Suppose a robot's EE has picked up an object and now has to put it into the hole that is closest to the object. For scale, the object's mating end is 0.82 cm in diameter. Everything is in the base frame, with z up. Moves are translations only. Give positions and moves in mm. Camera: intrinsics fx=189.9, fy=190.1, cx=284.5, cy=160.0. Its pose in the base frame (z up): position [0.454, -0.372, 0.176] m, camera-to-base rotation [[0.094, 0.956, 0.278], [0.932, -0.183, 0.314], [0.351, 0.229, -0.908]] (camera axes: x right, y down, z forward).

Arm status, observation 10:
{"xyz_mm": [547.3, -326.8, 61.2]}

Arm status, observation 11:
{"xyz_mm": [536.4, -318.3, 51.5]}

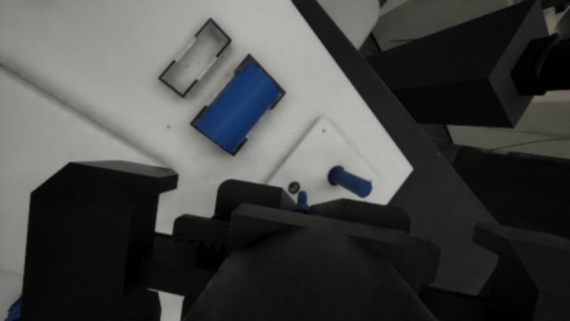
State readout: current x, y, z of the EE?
[536.4, -318.3, 51.5]
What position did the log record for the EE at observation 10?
[547.3, -326.8, 61.2]
